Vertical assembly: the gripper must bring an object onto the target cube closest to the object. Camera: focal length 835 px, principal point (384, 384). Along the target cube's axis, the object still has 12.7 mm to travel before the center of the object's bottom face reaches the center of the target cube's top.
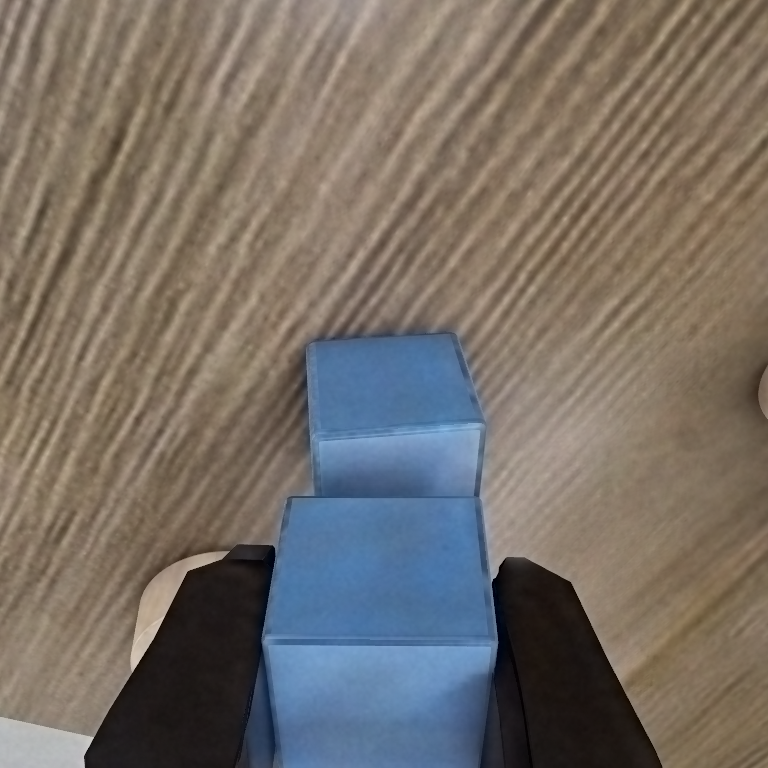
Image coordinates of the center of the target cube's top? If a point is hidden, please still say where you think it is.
(399, 499)

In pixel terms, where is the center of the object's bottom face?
(383, 563)

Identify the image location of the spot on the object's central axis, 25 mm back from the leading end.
(380, 701)

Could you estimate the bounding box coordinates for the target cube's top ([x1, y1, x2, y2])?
[309, 422, 489, 567]

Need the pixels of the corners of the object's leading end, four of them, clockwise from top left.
(284, 491), (482, 493), (471, 626), (297, 624)

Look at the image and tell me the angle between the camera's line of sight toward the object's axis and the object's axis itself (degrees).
47°

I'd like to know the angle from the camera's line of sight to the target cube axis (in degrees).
44°

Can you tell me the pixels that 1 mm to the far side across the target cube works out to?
4.3

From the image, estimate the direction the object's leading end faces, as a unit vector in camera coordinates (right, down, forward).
[0.02, -0.57, 0.82]

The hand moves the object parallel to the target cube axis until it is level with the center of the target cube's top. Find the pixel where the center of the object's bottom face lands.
(376, 508)

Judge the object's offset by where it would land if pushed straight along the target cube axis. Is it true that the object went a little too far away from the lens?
Yes

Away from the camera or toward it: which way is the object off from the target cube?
away

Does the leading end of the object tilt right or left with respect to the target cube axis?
right

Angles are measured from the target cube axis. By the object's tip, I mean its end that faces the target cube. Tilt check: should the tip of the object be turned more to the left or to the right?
left

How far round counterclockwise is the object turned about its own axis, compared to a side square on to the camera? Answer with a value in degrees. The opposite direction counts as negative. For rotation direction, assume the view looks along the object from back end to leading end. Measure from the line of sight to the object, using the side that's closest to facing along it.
1

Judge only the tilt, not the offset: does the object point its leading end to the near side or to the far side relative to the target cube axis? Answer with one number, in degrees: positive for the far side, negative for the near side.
1

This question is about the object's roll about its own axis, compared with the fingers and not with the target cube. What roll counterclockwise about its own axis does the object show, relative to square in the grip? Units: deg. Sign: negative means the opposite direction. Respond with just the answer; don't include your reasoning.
1
